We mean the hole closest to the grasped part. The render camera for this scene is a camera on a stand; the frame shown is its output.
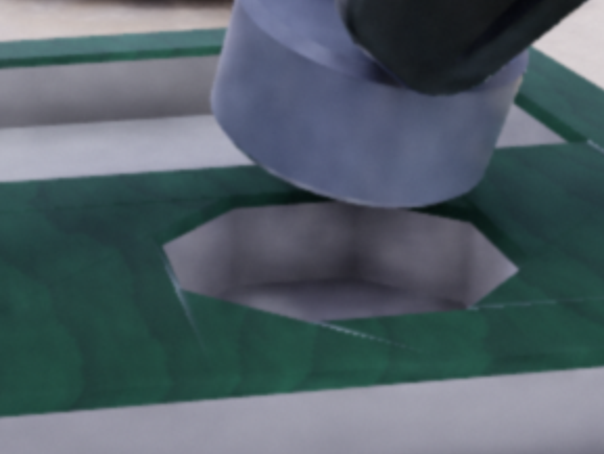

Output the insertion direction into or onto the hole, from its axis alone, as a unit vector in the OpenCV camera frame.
[0.03, 0.88, 0.47]
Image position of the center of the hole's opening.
(335, 247)
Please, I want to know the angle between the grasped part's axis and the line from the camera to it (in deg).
64 degrees
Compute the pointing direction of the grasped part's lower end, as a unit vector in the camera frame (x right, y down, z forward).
[-0.17, 0.75, 0.64]
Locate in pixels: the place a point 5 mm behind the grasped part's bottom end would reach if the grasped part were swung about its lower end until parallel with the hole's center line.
(348, 82)
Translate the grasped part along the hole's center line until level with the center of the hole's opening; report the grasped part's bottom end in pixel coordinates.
(342, 205)
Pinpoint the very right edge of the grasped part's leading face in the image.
(482, 168)
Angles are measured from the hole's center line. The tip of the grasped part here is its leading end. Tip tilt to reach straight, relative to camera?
10° toward the camera.
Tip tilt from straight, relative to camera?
10° away from the camera.
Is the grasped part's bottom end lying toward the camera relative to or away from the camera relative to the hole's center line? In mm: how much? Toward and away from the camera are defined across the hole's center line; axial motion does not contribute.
away, 11.0 mm
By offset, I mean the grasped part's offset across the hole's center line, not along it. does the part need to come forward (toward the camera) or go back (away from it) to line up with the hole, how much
forward, 11.0 mm
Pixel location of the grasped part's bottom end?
(345, 136)
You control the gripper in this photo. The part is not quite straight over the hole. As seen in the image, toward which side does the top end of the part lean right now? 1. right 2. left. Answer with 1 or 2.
1
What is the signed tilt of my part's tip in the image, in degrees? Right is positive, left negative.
-14°
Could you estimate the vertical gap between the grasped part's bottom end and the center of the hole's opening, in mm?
6.7 mm
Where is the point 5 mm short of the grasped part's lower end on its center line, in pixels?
(361, 87)
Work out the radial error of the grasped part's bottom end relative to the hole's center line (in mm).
11.0 mm
